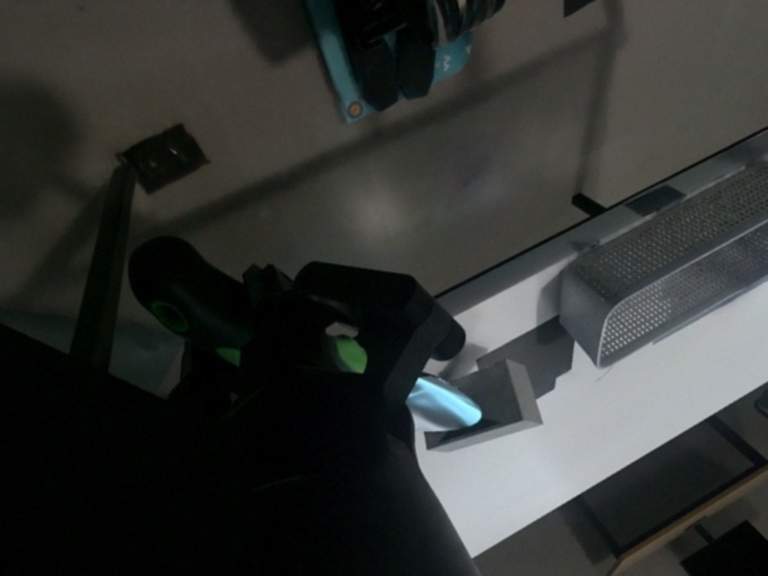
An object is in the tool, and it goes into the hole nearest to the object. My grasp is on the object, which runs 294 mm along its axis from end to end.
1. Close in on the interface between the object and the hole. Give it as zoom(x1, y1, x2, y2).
zoom(170, 240, 500, 570)
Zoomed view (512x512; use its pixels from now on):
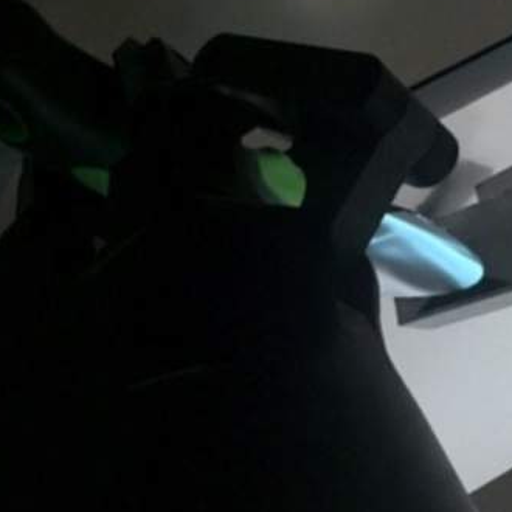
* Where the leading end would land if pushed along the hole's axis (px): (458, 290)
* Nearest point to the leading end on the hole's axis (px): (458, 290)
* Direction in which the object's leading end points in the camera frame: [0.54, 0.46, 0.71]
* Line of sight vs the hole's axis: 34°

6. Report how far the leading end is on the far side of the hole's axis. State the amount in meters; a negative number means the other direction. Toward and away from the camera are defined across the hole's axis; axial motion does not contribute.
0.0018
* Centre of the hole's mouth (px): (461, 291)
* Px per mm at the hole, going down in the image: 1.9

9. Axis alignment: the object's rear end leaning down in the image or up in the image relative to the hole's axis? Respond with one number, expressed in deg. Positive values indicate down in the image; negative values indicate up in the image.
-9

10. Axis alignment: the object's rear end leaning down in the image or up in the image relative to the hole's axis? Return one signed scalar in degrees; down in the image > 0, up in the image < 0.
-9

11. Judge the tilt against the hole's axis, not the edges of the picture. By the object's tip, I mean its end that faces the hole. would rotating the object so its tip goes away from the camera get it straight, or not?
no

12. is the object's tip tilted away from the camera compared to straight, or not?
yes

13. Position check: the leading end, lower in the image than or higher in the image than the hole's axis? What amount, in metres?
Higher, 0.0004 m
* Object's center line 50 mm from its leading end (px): (415, 267)
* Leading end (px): (455, 289)
